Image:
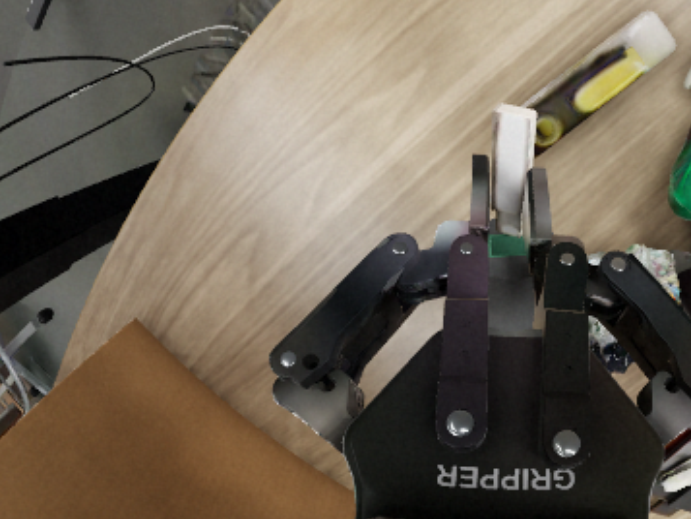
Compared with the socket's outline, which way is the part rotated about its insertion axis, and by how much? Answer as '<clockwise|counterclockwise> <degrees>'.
clockwise 24

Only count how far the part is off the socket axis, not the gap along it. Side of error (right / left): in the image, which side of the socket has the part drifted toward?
Left

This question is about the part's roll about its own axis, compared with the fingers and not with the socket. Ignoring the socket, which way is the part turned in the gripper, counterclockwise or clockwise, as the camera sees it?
It's turned clockwise in the gripper.

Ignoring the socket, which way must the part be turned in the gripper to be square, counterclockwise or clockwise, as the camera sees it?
It must be turned counterclockwise in the gripper.

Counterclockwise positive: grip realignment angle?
+21°

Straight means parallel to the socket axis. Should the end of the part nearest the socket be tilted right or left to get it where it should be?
right
